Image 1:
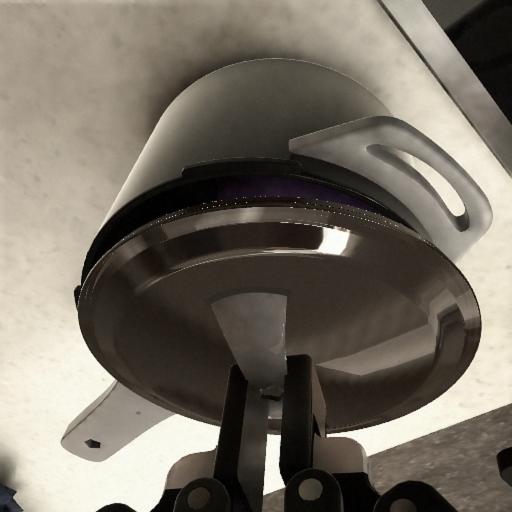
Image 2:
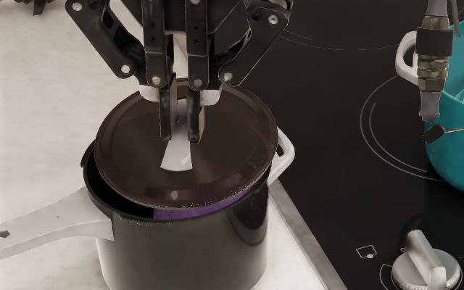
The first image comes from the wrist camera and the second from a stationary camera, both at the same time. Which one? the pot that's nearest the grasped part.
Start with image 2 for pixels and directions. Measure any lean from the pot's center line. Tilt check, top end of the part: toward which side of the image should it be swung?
Right
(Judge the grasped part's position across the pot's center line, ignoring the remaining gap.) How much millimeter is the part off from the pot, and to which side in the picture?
7.6 mm to the right
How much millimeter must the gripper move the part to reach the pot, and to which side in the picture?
7.6 mm to the left
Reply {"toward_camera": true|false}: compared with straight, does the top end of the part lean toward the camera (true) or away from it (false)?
{"toward_camera": true}
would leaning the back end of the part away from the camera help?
yes
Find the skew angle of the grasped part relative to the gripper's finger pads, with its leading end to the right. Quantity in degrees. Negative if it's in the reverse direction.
+2
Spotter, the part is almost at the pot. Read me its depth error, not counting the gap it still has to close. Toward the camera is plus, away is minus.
-3.6 mm
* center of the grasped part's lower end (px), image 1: [276, 332]
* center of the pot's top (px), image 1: [261, 324]
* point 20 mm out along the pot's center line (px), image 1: [255, 376]
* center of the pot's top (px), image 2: [175, 162]
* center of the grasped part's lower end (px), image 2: [186, 146]
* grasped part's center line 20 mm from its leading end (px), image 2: [183, 122]
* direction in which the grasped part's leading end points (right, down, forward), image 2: [0.08, 0.72, 0.69]
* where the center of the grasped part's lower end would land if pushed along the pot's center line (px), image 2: [187, 157]
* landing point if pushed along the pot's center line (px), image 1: [278, 310]
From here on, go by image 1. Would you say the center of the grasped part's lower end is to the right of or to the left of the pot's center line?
right
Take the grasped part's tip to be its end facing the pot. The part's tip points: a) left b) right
a
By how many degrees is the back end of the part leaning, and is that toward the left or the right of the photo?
2°, toward the right.
